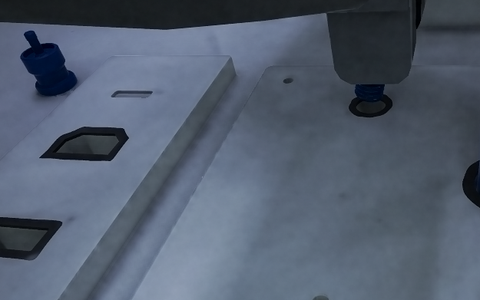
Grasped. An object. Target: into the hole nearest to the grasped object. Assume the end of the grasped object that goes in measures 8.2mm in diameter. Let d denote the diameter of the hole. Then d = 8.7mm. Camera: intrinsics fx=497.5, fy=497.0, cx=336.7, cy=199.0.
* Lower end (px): (368, 94)
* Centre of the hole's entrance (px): (370, 104)
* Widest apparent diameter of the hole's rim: 30 px
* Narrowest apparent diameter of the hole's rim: 16 px
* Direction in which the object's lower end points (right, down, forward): [-0.09, 0.71, 0.70]
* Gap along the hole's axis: 3.3 mm
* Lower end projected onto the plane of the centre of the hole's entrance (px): (369, 104)
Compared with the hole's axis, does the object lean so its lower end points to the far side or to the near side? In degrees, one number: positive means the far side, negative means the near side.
2
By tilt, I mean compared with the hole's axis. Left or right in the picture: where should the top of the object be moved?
Left
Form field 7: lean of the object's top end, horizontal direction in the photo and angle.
Right, 11°
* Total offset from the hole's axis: 0.5 mm
